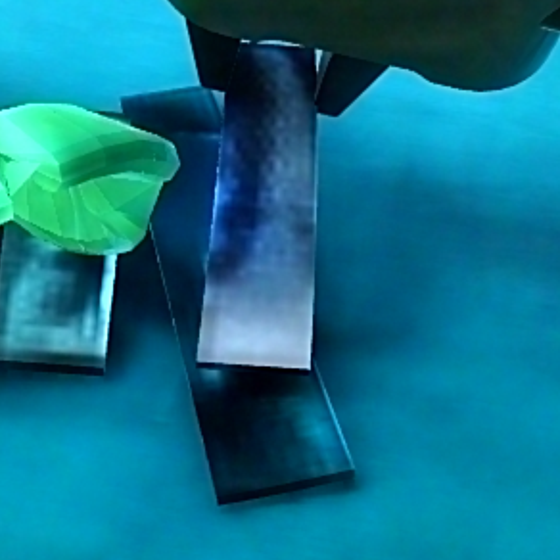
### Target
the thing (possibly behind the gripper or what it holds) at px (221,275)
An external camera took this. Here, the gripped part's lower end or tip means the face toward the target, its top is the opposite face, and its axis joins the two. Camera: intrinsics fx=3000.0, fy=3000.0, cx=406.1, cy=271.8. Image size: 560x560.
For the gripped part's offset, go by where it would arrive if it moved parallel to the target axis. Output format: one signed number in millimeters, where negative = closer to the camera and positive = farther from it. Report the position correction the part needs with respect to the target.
-4.4
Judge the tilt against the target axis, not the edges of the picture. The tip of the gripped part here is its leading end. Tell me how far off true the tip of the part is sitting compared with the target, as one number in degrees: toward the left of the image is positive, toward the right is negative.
5°
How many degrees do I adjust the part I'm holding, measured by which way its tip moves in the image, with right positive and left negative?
5°
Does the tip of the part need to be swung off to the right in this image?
Yes.
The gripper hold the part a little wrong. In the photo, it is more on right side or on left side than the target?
Right side
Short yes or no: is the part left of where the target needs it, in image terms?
No
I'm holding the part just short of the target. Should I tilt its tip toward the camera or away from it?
Toward the camera.
